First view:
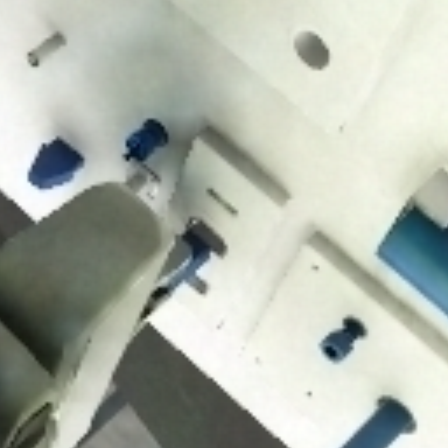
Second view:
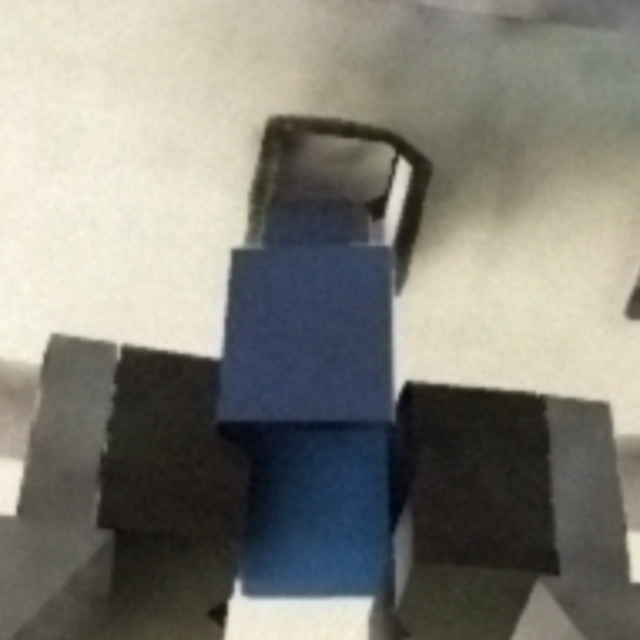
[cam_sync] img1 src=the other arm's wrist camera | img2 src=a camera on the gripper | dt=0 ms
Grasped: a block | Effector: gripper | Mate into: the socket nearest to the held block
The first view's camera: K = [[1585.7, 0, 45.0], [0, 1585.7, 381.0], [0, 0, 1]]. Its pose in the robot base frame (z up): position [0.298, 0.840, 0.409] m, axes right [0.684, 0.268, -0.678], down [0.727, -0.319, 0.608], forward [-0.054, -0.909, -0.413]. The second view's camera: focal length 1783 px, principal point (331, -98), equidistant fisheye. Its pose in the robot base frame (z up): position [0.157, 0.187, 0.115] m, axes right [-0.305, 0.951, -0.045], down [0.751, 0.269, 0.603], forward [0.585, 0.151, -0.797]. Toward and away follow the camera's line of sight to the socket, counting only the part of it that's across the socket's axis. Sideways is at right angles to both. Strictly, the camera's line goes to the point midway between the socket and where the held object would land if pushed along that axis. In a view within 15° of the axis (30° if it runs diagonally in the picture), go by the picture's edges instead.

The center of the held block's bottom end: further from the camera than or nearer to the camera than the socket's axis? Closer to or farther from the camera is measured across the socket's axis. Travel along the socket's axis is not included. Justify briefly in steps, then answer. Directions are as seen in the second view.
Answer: The second view: leading end at (322, 272), socket at (333, 223)
The first view: leading end at (197, 244), socket at (207, 236)
Let g be the gap along the axis, d the offset away from the second view's camera, and s the offset to the right in the second view
s ≈ -0.6 mm
In the second view it looks 4.0 mm out along the axis: 0.74 g + 0.68 d = 4.0
In the first view it looks 5.5 mm out along the axis: 0.85 g - 0.17 d - 0.51 s = 5.5
Solving: g = 6.0 mm, d = -0.6 mm
Answer: Nearer

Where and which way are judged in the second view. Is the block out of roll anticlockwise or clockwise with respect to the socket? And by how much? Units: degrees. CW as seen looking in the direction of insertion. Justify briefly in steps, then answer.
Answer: Across its leading end, its midline runs from (271, 273) to (373, 271)
Matched to the socket, that would run from (272, 266) to (372, 278)
So it's rolled about 11° anticlockwise
Answer: 11 degrees anticlockwise

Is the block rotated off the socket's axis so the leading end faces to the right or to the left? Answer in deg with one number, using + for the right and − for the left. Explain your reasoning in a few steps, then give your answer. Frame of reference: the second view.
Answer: Leading end at (322, 272)
20 mm back along its center line: (315, 471)
If it were straight, that would be at (309, 479)
The difference has a component of 6.1 px to the right
At about 13.88 px/mm, that's 6.1 / 13.88 = 0.4 mm
Its back end leans asin(0.4 / 20) = 1° that way, so its leading end points to the left
Answer: -1
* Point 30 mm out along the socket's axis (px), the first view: (165, 274)
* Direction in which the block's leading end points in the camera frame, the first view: [0.71, -0.56, 0.42]
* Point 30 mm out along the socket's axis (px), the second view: (314, 530)
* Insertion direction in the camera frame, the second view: [0.04, -0.60, 0.80]
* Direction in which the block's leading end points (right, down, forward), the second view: [0.02, -0.56, 0.83]
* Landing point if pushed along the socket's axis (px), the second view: (326, 218)
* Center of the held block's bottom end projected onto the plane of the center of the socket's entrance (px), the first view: (206, 236)

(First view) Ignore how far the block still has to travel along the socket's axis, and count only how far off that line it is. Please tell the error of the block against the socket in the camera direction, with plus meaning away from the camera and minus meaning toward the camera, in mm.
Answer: +0.8 mm

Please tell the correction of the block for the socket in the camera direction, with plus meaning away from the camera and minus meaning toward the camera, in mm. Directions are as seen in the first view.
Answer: -0.8 mm
